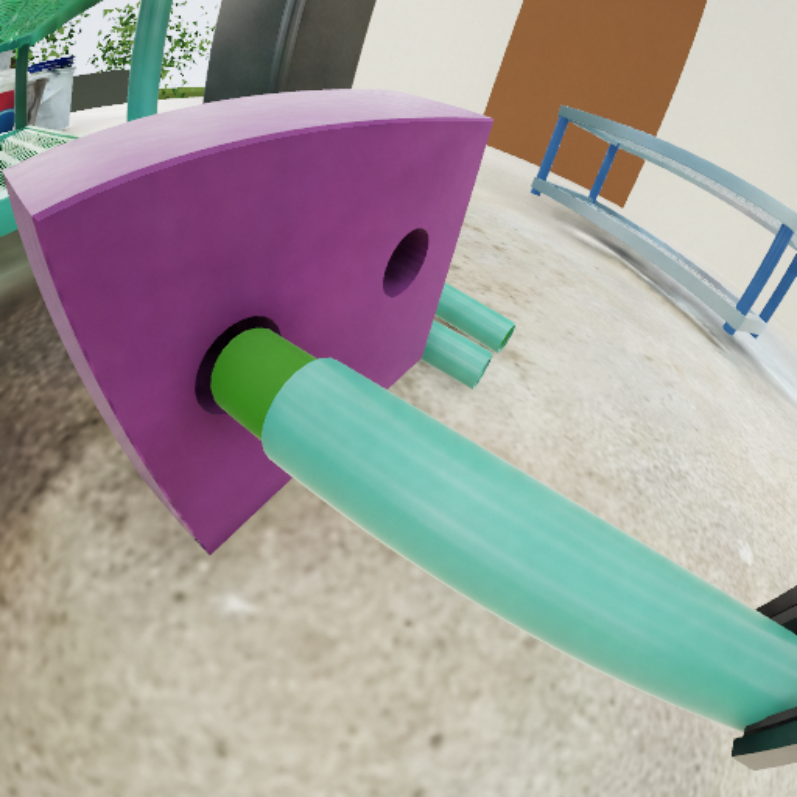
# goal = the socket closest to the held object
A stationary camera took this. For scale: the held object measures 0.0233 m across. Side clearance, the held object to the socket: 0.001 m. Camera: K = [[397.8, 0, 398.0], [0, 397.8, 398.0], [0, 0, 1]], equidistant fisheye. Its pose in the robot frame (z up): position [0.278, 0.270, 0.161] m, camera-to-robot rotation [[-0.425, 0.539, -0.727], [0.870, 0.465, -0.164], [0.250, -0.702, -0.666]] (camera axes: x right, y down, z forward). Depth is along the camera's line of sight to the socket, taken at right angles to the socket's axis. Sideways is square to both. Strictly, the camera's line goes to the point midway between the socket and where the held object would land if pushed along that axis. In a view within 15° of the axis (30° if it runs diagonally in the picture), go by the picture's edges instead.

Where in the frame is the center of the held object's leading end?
x=245, y=368
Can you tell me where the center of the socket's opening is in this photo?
x=240, y=367
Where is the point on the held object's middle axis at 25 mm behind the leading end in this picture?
x=330, y=428
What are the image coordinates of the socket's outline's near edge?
x=212, y=343
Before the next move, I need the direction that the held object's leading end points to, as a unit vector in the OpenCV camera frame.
[-0.82, -0.49, 0.30]
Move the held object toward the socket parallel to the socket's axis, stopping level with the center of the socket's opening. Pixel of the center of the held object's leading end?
x=238, y=362
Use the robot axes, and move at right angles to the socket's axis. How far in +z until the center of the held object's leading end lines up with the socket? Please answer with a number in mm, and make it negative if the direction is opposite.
-1.7
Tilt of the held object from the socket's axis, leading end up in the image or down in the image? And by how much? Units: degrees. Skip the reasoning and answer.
2 degrees down
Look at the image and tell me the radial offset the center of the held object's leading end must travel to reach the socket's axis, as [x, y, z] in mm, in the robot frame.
[-0.7, 0.1, -1.7]
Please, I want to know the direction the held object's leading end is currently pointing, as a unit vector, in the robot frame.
[-0.13, -0.99, -0.06]
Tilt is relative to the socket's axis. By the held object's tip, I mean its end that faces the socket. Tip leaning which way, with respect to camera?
Away from the camera.
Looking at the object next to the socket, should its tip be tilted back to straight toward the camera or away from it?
Its tip should be tilted back toward the camera.
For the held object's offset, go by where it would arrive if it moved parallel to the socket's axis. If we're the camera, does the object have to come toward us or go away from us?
away from us
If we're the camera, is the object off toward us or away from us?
toward us
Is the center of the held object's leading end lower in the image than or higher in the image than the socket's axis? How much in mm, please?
0.4 mm higher
